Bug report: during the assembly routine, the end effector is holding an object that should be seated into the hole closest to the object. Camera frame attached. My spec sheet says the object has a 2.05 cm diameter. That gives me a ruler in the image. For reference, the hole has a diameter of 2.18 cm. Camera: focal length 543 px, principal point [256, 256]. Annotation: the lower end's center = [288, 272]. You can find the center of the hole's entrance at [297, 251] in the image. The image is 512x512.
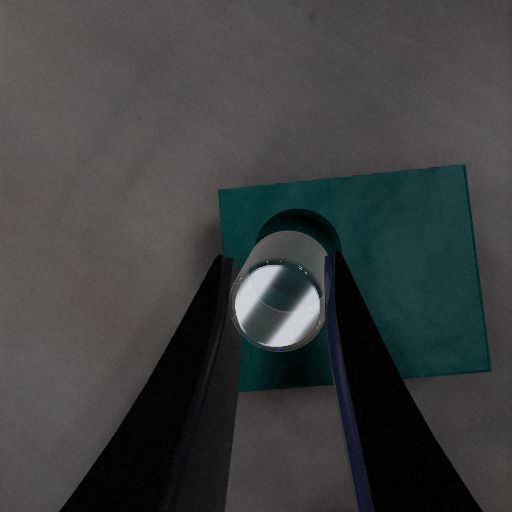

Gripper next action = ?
Swing the object's rear end 5 deg to the right and 18 deg toward the top of the picture, pivoting on its lower end. Shift the object 2.2 mm to the right and 5.7 mm toward the top of the picture. Then slide it straight in.
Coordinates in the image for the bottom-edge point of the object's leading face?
[290, 313]
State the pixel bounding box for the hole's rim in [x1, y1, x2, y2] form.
[254, 208, 341, 295]
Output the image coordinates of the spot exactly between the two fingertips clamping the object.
[282, 267]
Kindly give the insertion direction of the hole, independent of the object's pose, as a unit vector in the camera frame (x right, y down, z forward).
[0.06, 0.08, 0.99]
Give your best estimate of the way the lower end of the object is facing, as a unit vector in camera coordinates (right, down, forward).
[0.15, -0.23, 0.96]
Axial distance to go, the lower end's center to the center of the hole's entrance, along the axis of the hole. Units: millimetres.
Unclear when looking along the axis: about 1 to 15 mm. A look from the side would settle it.
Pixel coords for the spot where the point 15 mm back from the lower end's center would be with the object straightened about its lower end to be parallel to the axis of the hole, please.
[288, 269]
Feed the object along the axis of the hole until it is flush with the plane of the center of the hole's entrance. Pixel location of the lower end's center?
[288, 274]
